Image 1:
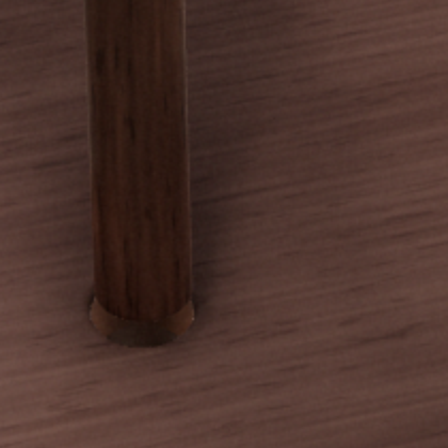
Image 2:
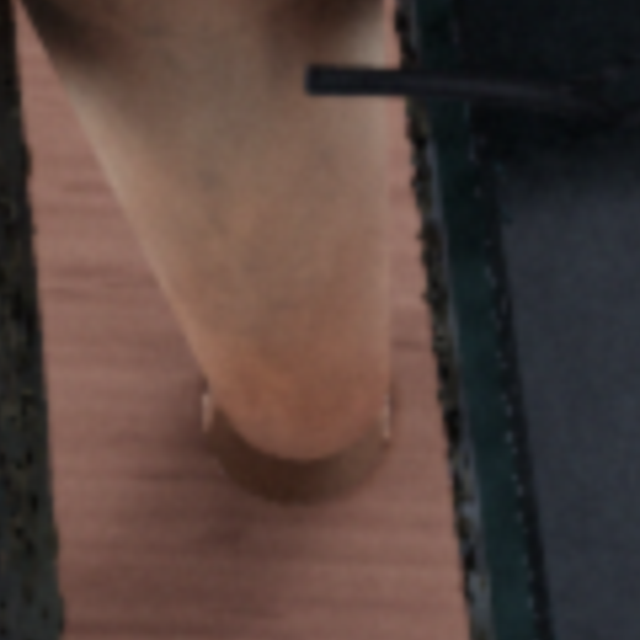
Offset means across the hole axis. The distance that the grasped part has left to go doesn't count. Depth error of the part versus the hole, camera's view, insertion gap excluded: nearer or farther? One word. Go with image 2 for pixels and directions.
farther
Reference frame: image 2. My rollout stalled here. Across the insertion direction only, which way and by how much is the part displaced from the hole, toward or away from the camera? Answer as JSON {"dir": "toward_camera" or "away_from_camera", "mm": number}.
{"dir": "away_from_camera", "mm": 1.7}
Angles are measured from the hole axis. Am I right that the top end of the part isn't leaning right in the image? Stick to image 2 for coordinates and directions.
Yes
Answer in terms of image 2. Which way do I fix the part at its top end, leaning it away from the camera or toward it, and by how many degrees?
Away from the camera, 10°
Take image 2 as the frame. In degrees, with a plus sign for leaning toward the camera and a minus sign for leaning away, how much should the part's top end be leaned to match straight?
-10°
